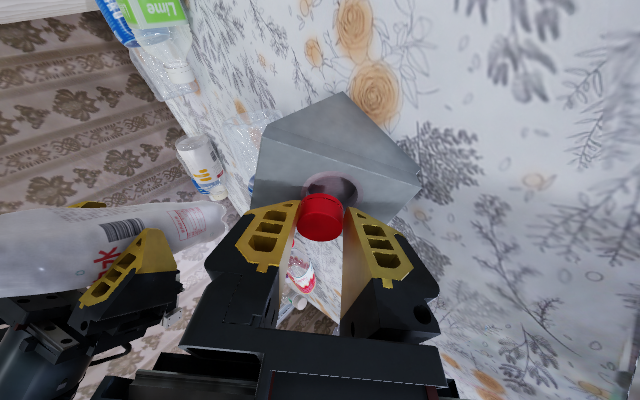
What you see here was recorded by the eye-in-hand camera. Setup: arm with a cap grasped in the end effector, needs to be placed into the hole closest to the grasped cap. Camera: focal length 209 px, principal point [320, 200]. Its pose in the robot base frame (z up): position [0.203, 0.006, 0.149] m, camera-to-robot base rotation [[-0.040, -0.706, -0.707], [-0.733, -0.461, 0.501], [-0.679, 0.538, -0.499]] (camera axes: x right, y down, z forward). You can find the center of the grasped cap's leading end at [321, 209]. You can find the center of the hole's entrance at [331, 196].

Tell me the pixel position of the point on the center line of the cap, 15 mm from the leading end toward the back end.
[318, 226]
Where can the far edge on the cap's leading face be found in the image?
[321, 222]
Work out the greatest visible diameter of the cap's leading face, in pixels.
44 px
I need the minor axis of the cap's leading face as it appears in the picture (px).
30 px
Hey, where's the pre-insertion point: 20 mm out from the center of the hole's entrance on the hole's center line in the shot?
[331, 219]
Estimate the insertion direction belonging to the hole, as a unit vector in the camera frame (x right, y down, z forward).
[0.04, -0.71, 0.70]
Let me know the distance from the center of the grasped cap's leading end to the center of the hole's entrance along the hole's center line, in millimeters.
5.8 mm
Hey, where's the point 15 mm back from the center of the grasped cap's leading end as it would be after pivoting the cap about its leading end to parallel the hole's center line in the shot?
[320, 226]
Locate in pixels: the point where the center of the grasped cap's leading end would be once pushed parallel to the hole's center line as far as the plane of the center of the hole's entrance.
[321, 202]
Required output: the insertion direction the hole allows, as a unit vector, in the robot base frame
[0.00, 0.65, -0.76]
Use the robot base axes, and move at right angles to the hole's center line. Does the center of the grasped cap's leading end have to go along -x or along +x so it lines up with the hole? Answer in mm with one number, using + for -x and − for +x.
-6.2
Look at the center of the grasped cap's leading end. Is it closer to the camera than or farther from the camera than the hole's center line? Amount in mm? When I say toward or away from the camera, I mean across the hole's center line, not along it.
Farther, 6.5 mm
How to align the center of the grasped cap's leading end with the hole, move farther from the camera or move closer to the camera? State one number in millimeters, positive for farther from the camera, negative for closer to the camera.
-6.5
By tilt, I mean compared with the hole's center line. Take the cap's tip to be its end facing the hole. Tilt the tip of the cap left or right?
Left
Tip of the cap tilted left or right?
Right
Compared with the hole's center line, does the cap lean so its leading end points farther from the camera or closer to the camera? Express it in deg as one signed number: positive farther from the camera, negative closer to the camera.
0
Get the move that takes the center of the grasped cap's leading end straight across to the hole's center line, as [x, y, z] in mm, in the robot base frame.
[6.2, -5.3, -4.5]
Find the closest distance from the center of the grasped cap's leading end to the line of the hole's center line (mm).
9.3 mm
